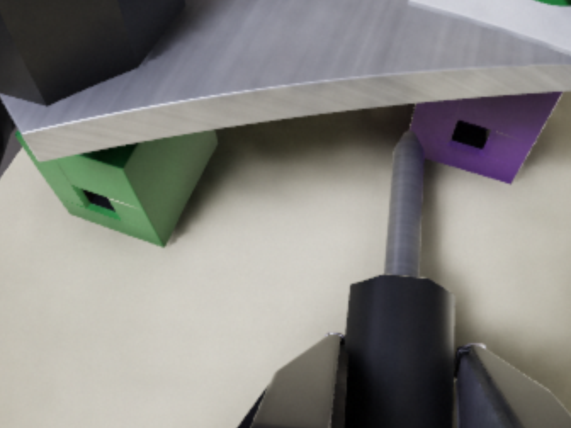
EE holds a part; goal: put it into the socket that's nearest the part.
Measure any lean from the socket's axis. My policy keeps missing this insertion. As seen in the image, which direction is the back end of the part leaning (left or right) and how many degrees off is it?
Right, 11 degrees

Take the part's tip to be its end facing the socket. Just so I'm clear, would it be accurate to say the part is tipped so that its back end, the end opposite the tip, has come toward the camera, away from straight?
Yes

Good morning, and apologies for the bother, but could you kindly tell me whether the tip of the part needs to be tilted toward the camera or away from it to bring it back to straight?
Toward

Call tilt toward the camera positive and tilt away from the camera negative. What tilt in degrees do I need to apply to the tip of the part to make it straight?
+2°

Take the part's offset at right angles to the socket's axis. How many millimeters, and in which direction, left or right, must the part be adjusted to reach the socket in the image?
10.2 mm, right

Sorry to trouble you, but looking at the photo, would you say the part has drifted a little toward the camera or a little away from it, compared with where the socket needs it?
toward

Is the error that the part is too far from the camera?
No
